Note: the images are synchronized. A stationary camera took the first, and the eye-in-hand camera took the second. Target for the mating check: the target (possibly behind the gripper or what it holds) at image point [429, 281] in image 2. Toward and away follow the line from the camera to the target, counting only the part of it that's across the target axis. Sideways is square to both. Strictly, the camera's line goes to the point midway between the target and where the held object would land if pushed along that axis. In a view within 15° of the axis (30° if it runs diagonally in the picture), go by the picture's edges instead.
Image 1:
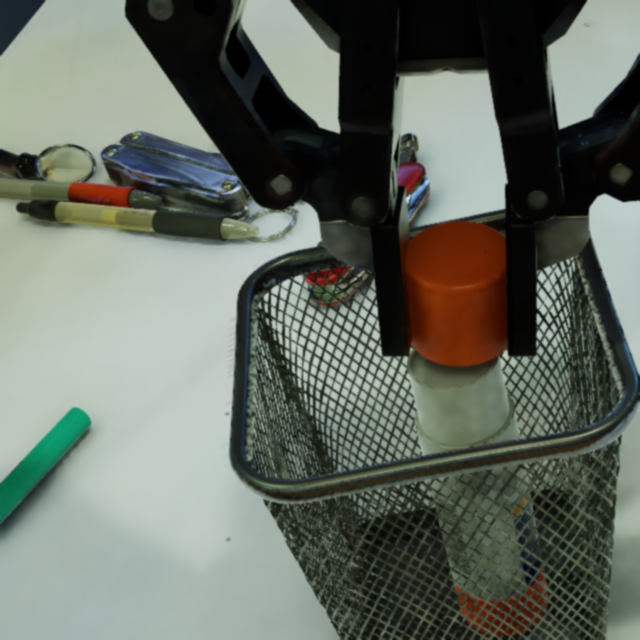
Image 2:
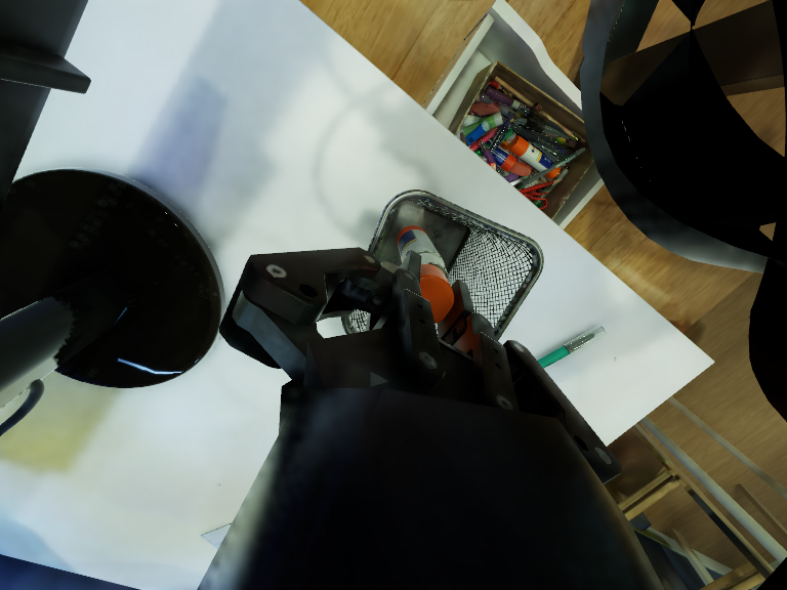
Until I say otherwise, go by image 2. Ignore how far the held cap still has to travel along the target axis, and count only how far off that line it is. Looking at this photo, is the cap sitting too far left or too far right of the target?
It's sitting too far left.
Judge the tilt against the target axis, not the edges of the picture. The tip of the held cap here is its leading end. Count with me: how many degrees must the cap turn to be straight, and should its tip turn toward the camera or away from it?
7 degrees, toward the camera.
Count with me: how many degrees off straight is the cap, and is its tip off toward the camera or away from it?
7 degrees, away from the camera.
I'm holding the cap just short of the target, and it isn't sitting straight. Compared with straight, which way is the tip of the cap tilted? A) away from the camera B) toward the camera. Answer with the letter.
A
